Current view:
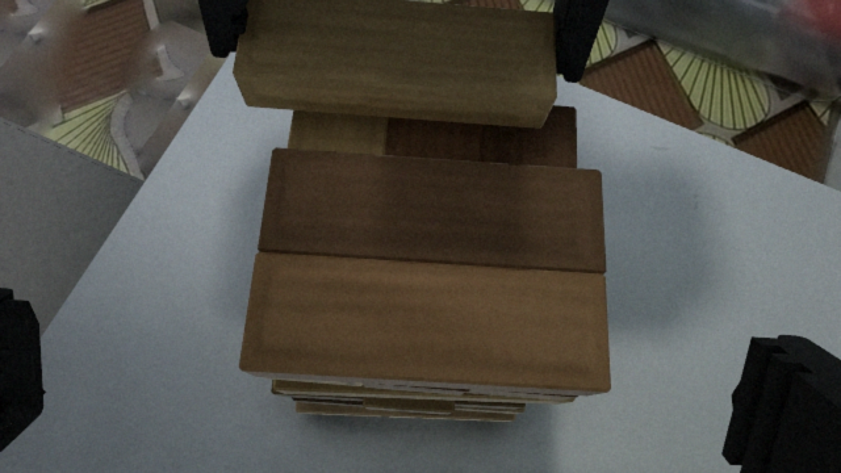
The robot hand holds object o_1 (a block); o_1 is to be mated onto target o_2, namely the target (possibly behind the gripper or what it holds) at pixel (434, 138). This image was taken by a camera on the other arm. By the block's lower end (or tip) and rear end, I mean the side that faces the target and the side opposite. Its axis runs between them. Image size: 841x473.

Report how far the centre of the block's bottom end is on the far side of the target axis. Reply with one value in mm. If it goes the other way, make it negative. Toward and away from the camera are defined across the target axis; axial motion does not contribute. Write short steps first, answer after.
Lower end at [398, 76], target at [434, 138]
Gap along the axis ≈ 2.7 mm
Pushed straight on, it lands at [398, 83]
Its miss has a component of 52.1 px away from the camera
Scale that way ≈ 3.8 px/mm
Offset = 52.1 / 3.8 = 13.7 mm
=> 13.7
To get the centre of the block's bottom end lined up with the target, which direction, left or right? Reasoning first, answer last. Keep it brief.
Lower end at [398, 76], target at [434, 138]
Gap along the axis ≈ 2.7 mm
Pushed straight on, it lands at [398, 83]
Its miss has a component of 40.3 px left
Scale that way ≈ 4.33 px/mm
Offset = 40.3 / 4.33 = 9.3 mm
=> right
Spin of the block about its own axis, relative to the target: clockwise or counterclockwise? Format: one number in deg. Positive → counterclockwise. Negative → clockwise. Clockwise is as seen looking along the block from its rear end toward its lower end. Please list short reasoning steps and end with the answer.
Across its lower end, its midline runs from [252, 65] to [541, 88]
Matched to the target, that would run from [253, 64] to [541, 89]
So it's rolled about 1° counterclockwise
=> 1
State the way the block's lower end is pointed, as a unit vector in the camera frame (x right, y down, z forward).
[-0.06, 0.32, 0.95]
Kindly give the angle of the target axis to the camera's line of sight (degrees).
28°
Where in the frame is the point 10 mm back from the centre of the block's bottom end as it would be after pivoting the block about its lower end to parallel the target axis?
[398, 50]
